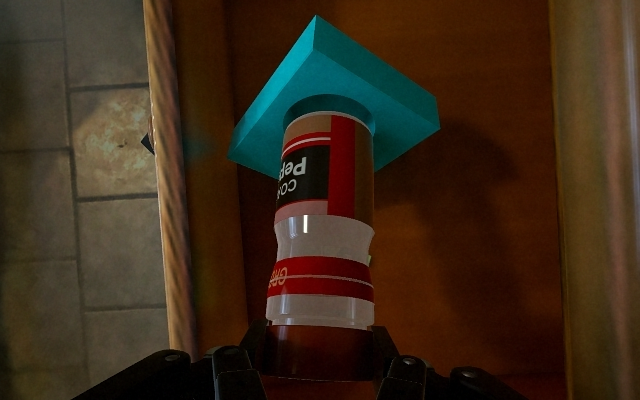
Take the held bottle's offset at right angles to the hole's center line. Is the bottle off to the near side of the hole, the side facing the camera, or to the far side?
near

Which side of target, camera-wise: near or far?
Near.

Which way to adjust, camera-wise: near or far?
Far.

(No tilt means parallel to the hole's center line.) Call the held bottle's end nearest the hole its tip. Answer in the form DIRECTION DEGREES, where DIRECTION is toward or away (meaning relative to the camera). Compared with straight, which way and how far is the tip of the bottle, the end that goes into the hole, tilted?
toward 7
